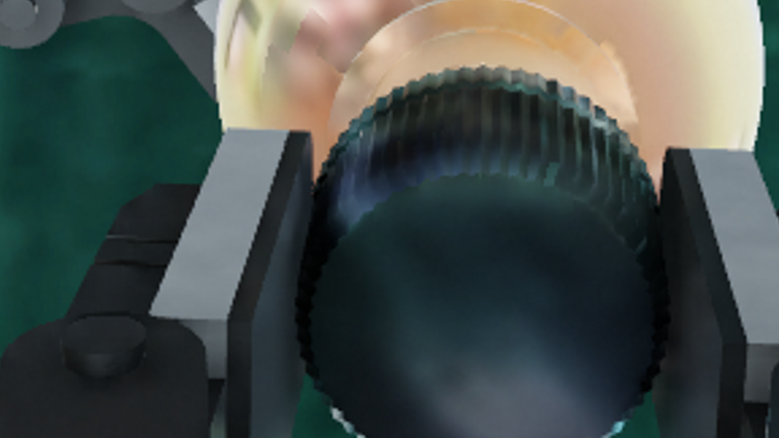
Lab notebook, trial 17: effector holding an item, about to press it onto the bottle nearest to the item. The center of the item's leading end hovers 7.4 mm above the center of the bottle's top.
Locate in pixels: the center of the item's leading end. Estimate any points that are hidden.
(484,228)
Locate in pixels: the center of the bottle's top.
(482,199)
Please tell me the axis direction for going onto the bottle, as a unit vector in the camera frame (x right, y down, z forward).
[0.01, -0.12, 0.99]
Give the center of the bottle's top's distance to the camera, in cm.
17.2 cm
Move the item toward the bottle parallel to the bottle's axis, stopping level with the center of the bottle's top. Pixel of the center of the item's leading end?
(485,202)
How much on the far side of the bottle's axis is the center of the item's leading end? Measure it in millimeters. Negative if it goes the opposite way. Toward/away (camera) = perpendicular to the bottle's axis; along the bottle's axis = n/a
0.3
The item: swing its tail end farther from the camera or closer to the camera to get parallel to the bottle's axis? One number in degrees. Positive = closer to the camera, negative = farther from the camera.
10
